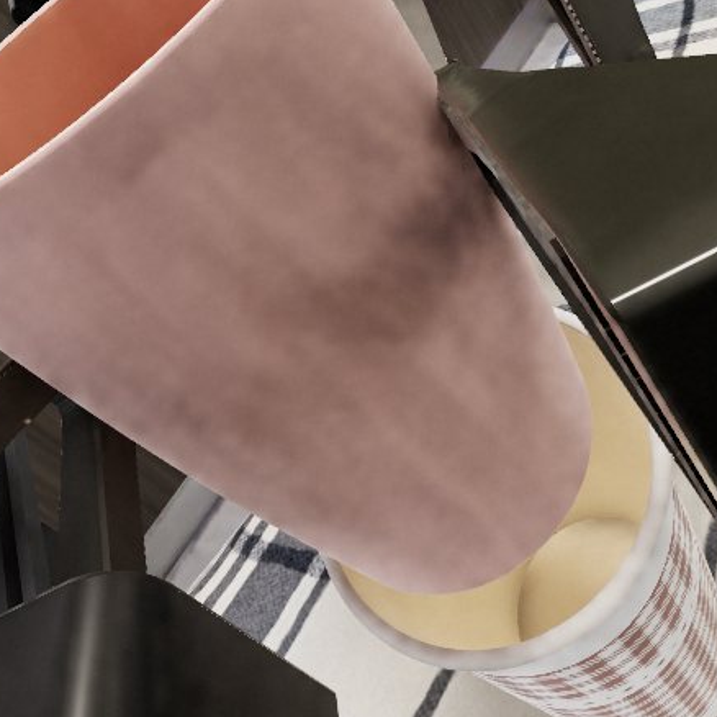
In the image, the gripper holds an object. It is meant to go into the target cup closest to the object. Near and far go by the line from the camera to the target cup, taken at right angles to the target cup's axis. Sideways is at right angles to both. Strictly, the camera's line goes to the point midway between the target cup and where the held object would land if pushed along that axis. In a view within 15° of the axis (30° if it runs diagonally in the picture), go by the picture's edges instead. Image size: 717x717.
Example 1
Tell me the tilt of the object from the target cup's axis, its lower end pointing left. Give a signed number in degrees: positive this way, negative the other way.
0
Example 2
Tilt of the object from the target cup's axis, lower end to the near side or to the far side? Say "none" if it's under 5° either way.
none
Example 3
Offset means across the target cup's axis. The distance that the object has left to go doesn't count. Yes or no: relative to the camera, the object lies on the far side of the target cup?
Yes
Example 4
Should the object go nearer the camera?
Yes
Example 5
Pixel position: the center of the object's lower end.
(446, 437)
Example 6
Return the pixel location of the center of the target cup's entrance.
(467, 451)
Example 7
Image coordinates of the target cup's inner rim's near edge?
(596, 596)
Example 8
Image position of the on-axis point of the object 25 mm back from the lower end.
(384, 368)
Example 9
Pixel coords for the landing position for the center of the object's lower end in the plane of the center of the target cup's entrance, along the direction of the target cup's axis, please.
(454, 446)
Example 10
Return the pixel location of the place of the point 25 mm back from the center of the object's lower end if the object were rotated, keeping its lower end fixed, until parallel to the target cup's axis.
(385, 368)
